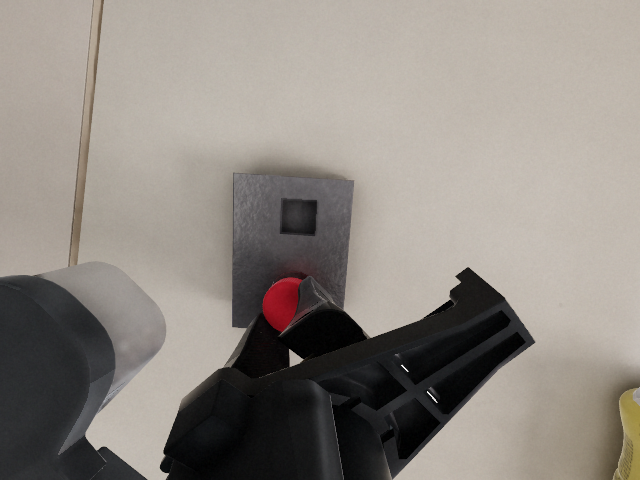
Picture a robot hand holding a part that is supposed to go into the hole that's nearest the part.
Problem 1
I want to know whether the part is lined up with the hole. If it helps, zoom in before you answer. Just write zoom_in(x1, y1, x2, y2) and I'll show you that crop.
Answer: zoom_in(240, 240, 340, 340)
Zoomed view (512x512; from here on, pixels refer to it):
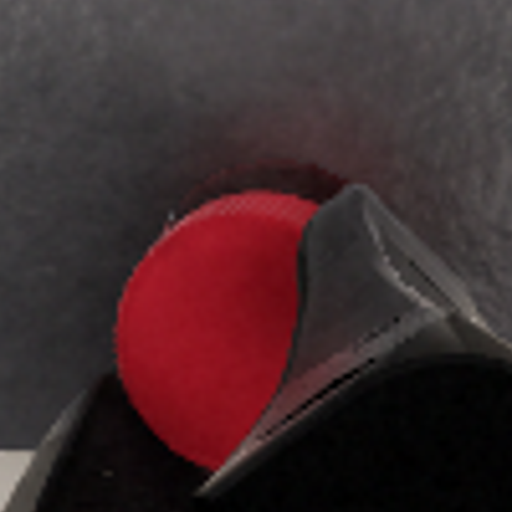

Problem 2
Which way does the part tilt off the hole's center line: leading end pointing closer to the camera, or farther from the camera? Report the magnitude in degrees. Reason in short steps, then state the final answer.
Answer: If it were straight, the part would be seen about 24° from end-on
It's seen about 21° from end-on
Its tail end leans 24 - 21 = 3° closer to the camera, so its leading end points farther from the camera
Final answer: Farther, 3°

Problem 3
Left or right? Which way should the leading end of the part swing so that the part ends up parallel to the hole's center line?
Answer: Left

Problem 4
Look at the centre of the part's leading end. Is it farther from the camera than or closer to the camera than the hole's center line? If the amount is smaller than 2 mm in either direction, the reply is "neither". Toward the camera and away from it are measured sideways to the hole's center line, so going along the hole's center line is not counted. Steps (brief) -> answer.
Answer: Leading end at (265, 318), hole at (278, 279)
Gap along the axis ≈ 11.8 mm
Pushed straight in, it lands at (277, 281)
Its miss has a component of 3.0 px farther from the camera
Scale that way ≈ 7.6 px/mm
Offset = 3.0 / 7.6 = 0.4 mm
Final answer: neither

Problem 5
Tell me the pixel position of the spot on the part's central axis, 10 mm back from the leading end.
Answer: (245, 344)

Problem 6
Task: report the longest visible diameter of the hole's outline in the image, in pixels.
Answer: 249 px

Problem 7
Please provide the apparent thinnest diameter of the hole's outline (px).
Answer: 233 px

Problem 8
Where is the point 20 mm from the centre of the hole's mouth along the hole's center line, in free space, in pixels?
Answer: (256, 344)

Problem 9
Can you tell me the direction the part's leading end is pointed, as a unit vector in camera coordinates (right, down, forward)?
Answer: [0.13, -0.09, 0.99]

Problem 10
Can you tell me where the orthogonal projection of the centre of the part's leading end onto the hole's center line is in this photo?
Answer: (266, 315)
